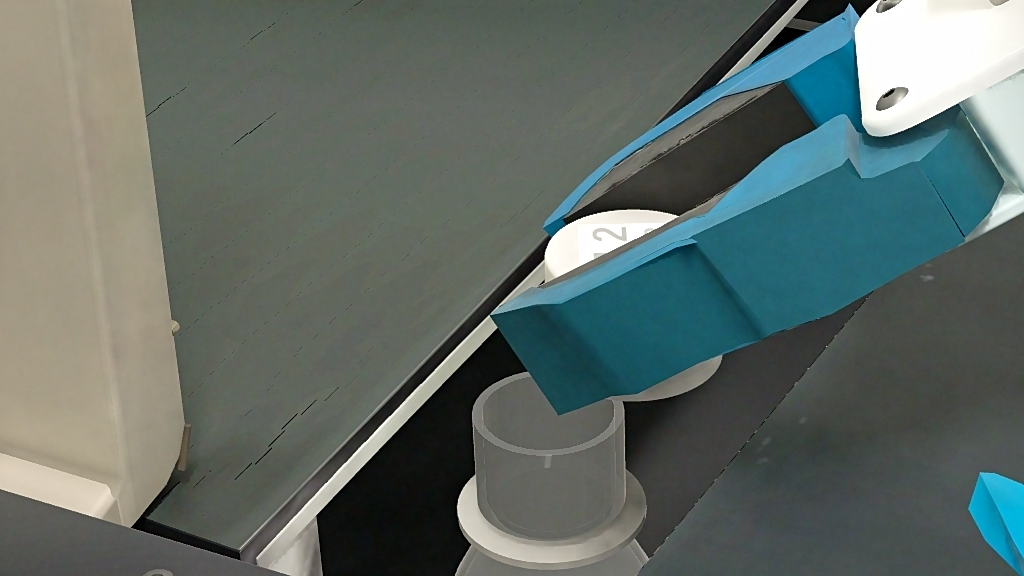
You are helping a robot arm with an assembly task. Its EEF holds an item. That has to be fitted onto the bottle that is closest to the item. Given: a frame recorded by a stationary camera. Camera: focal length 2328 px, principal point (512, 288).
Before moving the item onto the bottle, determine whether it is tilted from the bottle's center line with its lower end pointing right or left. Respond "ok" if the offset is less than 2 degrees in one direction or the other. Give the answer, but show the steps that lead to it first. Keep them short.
Lower end at (632, 351)
10 mm back along its center line: (632, 314)
If it were straight, that would be at (632, 314)
The difference has a component of 0.4 px right
At about 4.37 px/mm, that's 0.4 / 4.37 = 0.1 mm
Its back end leans asin(0.1 / 10) = 1° that way, so its lower end points left
=> ok

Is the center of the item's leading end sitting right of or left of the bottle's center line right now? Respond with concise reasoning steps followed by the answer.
Lower end at (632, 351), bottle at (548, 411)
Gap along the axis ≈ 9.1 mm
Pushed straight on, it lands at (633, 383)
Its miss has a component of 86.0 px right
Scale that way ≈ 4.32 px/mm
Offset = 86.0 / 4.32 = 19.9 mm
=> right

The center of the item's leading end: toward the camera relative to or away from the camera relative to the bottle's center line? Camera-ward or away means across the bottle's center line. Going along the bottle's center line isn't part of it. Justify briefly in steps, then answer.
Lower end at (632, 351), bottle at (548, 411)
Gap along the axis ≈ 9.1 mm
Pushed straight on, it lands at (633, 383)
Its miss has a component of 25.3 px away from the camera
Scale that way ≈ 2.43 px/mm
Offset = 25.3 / 2.43 = 10.4 mm
=> away

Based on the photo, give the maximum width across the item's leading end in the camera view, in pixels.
179 px

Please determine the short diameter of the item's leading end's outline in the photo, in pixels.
97 px

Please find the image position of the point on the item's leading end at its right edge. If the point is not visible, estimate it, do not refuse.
(722, 349)

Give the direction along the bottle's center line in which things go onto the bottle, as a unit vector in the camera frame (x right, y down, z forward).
[0.04, 0.85, 0.52]

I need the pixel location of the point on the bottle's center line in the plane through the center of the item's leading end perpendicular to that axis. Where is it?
(546, 378)
